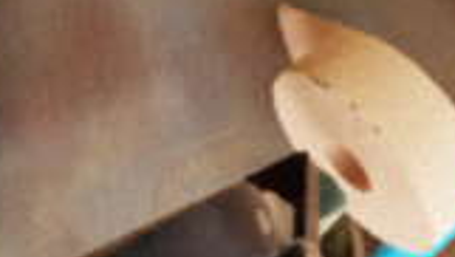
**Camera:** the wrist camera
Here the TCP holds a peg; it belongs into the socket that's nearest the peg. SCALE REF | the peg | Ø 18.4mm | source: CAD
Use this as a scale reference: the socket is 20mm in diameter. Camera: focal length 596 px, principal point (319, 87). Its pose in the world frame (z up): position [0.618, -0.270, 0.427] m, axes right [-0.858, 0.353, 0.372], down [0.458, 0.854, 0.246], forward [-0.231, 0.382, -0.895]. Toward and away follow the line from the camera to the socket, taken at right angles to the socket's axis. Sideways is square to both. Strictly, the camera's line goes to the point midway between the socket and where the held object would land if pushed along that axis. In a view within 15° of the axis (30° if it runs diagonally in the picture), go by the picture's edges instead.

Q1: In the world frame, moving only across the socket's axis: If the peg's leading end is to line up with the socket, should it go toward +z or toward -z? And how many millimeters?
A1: -z, 2 mm
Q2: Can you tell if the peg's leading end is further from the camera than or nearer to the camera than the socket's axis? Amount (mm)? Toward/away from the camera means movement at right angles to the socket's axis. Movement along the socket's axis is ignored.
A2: Hard to tell from this view: somewhere between 6 mm nearer and 5 mm further. A closer look or another angle would help.
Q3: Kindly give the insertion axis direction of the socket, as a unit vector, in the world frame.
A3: [-0.97, -0.09, -0.21]
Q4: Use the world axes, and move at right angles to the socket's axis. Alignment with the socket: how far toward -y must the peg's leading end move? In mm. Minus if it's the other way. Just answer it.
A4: -2
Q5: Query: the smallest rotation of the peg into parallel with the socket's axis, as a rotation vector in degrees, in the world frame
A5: [0, 7, -3]
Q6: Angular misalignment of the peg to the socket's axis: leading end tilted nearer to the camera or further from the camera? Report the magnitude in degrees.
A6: Further, 4 degrees
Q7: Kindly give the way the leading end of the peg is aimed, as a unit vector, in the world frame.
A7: [-0.94, -0.13, -0.32]
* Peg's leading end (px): (322, 183)
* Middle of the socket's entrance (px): (346, 165)
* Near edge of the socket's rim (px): (355, 157)
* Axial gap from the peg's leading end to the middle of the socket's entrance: 10 mm
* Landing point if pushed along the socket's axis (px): (347, 162)
